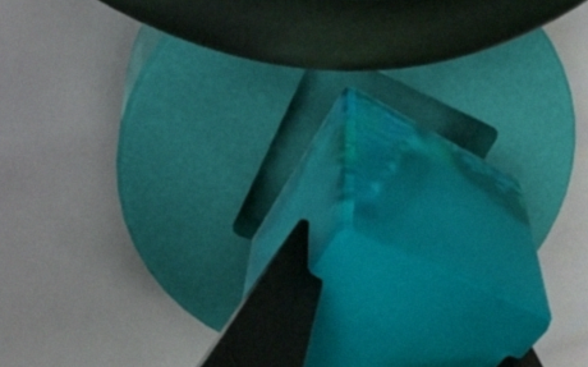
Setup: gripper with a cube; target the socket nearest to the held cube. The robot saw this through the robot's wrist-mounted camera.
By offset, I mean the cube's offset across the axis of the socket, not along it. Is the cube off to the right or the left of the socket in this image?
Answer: The right
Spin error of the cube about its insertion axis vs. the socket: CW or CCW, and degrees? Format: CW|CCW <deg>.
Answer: CW 3
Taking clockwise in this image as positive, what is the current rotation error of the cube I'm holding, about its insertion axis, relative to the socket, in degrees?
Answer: +3°
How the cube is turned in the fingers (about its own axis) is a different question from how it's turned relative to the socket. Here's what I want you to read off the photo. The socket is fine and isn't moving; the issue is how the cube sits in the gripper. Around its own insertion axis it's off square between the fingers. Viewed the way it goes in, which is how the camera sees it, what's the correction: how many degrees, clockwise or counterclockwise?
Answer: 2 degrees counterclockwise
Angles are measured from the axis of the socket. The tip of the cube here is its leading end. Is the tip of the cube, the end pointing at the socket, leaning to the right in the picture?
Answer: Yes
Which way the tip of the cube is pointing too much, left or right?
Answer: It points too much to the right.
